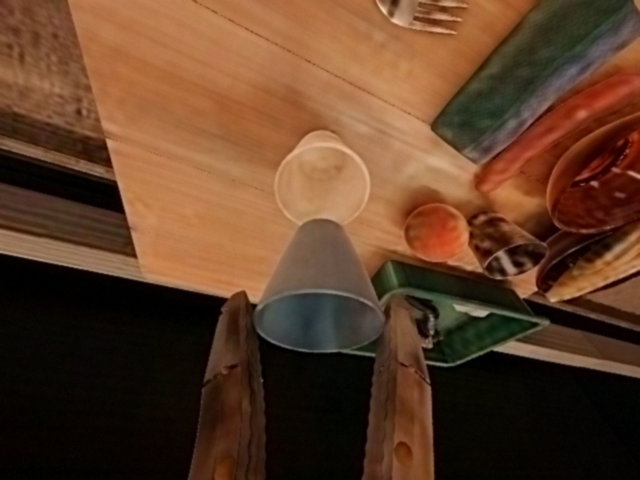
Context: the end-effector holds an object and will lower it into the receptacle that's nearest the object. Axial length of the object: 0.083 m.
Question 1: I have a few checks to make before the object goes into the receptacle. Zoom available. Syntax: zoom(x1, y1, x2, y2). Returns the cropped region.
zoom(180, 100, 480, 400)
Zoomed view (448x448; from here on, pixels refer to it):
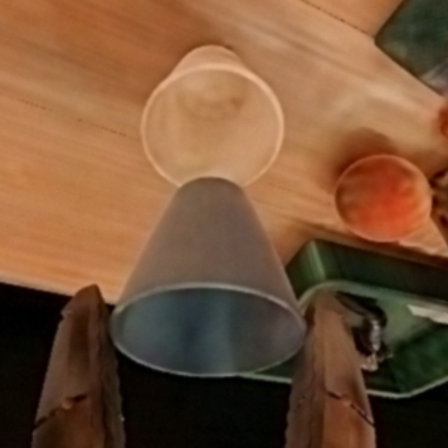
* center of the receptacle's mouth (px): [212, 139]
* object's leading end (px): [210, 207]
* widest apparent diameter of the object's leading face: 79 px
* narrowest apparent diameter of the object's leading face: 58 px
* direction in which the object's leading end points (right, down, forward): [0.02, -0.68, 0.74]
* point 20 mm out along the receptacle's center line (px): [212, 156]
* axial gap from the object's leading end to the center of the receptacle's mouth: 32.5 mm
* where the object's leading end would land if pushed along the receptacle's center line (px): [210, 175]

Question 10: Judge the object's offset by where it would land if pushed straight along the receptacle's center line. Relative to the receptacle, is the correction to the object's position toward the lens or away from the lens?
Toward the lens

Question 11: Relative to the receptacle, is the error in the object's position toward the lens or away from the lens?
Away from the lens

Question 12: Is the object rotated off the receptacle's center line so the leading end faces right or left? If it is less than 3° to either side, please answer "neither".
neither

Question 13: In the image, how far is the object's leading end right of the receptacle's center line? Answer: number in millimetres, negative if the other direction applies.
-1.3
